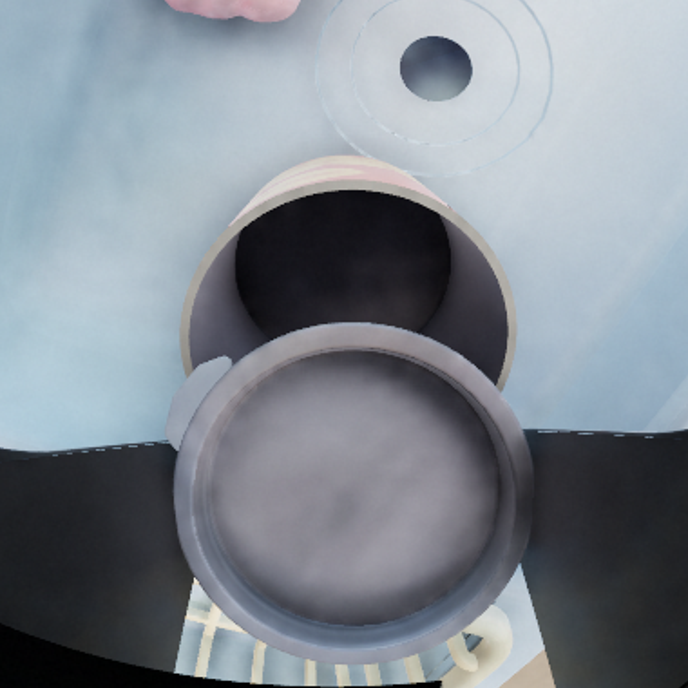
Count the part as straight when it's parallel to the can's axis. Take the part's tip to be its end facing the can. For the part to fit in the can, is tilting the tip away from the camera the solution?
No
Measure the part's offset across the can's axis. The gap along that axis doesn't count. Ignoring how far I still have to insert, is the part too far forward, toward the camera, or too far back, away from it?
It's too far back.
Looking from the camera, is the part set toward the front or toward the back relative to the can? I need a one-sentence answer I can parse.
It is set toward the back.
